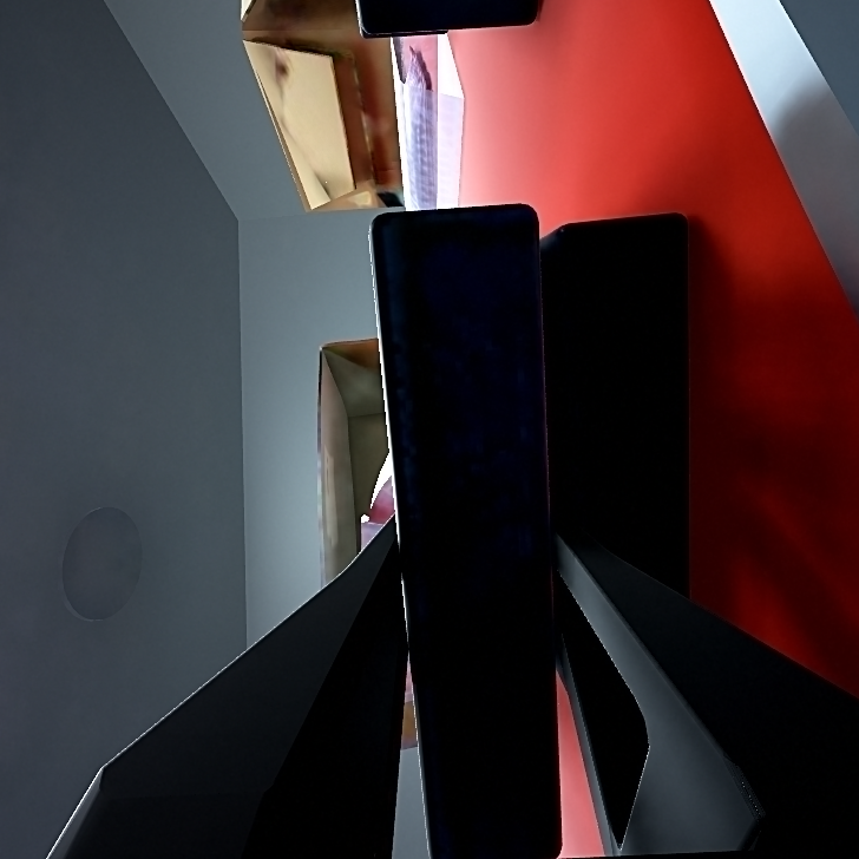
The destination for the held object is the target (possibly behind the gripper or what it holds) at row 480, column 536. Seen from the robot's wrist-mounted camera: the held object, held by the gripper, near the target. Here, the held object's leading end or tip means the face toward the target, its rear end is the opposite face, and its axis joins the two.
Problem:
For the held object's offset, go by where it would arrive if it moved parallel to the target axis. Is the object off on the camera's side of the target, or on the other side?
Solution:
the camera's side

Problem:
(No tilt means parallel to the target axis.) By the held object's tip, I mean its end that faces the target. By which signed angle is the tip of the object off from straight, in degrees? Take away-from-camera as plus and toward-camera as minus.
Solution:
-4°

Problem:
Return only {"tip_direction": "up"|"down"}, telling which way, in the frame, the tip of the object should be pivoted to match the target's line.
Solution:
{"tip_direction": "up"}

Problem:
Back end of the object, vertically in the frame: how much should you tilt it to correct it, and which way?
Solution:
5°, down

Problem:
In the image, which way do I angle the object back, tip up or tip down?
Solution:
Tip up

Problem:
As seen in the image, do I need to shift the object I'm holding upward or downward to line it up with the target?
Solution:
upward

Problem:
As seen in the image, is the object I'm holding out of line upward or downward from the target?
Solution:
downward
